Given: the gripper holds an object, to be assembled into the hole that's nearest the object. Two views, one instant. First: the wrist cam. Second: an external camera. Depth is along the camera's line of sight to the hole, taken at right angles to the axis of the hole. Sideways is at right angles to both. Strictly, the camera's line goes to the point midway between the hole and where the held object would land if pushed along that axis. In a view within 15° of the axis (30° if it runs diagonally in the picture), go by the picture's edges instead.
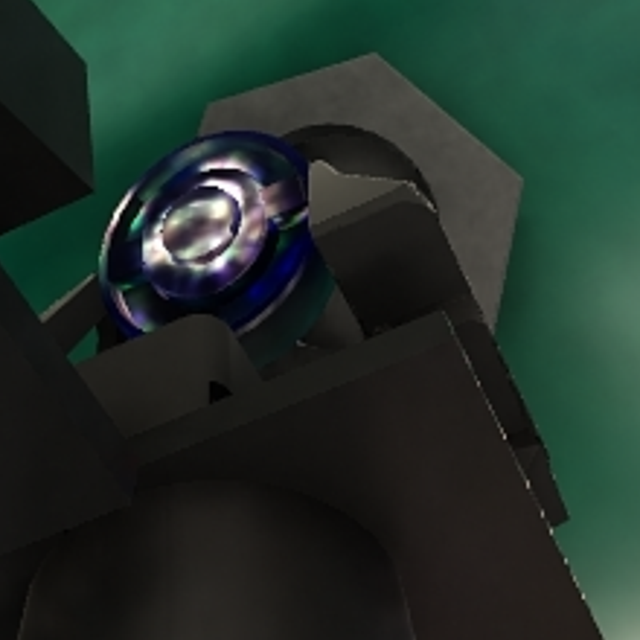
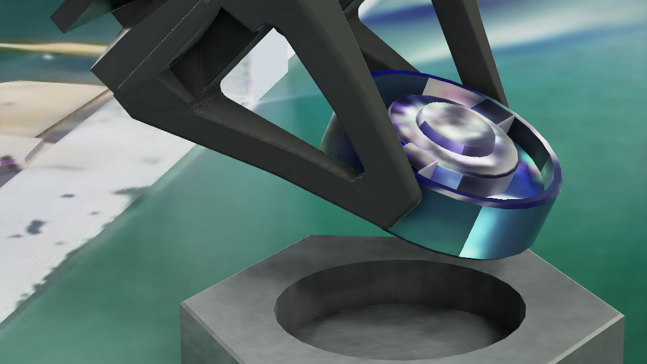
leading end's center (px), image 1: [233, 262]
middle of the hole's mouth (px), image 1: [326, 230]
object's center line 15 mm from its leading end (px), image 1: [210, 235]
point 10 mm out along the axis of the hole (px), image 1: [320, 224]
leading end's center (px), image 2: [428, 191]
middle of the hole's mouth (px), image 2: [399, 307]
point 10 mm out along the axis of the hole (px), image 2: [399, 273]
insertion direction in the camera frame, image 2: [0.01, 0.94, 0.35]
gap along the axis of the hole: 24.5 mm
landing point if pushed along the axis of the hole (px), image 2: [428, 273]
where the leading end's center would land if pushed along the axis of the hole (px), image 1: [257, 271]
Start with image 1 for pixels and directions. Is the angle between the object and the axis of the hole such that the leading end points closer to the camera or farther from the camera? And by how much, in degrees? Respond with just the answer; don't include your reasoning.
18° closer
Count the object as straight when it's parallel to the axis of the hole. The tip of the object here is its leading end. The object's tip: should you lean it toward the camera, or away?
away
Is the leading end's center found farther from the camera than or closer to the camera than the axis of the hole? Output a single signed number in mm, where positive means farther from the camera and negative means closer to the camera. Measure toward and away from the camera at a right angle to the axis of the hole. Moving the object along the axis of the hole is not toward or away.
13.8
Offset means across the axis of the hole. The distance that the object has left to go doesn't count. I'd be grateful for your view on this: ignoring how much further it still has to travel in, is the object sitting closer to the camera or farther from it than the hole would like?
farther
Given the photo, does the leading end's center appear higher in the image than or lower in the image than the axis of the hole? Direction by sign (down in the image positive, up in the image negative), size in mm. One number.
21.0
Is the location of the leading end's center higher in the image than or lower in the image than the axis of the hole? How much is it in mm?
21.0 mm lower
